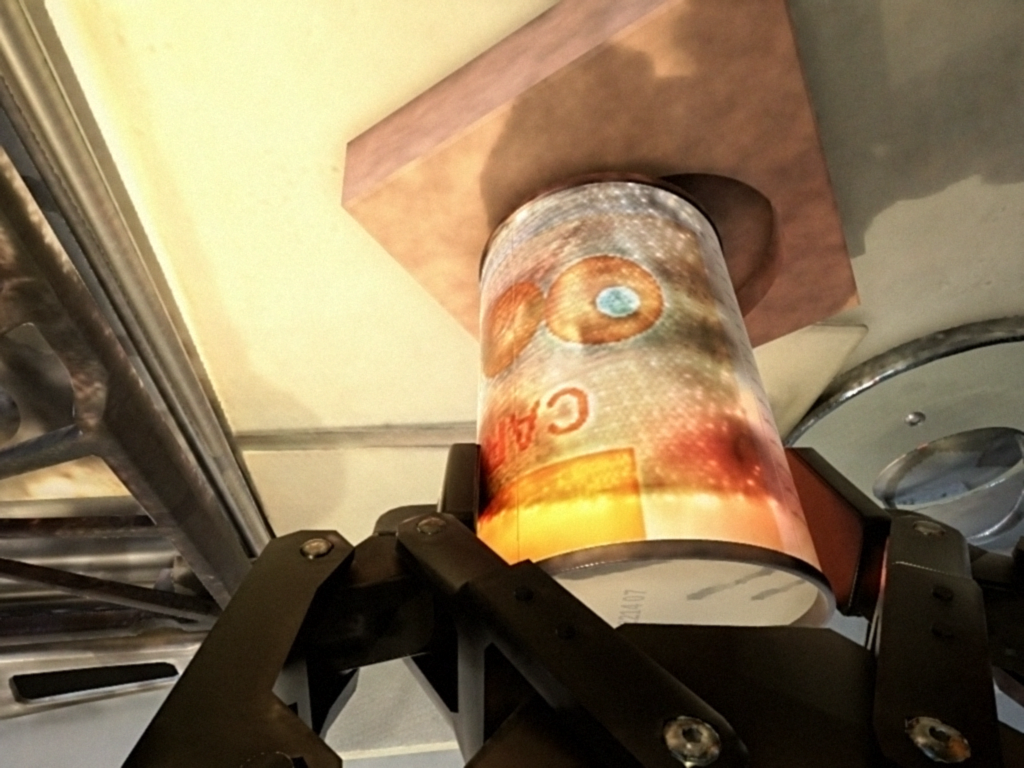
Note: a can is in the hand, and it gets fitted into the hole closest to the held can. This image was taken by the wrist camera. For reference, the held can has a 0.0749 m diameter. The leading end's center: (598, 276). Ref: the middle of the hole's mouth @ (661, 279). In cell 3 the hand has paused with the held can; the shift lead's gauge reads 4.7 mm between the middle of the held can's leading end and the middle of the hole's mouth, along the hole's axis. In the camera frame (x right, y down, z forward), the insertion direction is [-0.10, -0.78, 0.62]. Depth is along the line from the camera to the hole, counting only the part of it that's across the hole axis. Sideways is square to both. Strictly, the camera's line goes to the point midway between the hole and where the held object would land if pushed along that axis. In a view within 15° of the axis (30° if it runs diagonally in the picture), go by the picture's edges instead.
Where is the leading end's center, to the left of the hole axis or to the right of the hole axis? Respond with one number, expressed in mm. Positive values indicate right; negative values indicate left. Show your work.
Leading end at (598, 276), hole at (661, 279)
Gap along the axis ≈ 4.7 mm
Pushed straight in, it lands at (596, 265)
Its miss has a component of 58.2 px left
Scale that way ≈ 3.18 px/mm
Offset = 58.2 / 3.18 = 18.3 mm
=> -18.3
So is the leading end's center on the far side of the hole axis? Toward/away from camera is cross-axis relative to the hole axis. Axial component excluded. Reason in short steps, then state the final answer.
Leading end at (598, 276), hole at (661, 279)
Gap along the axis ≈ 4.7 mm
Pushed straight in, it lands at (596, 265)
Its miss has a component of 33.5 px to the near side
Scale that way ≈ 2.23 px/mm
Offset = 33.5 / 2.23 = 15.0 mm
=> No
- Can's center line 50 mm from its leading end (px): (615, 404)
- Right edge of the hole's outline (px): (785, 238)
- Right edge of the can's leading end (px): (721, 242)
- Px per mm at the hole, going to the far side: 2.1
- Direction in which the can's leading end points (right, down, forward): [-0.01, -0.78, 0.62]
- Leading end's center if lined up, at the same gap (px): (664, 289)
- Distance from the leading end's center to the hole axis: 23.7 mm
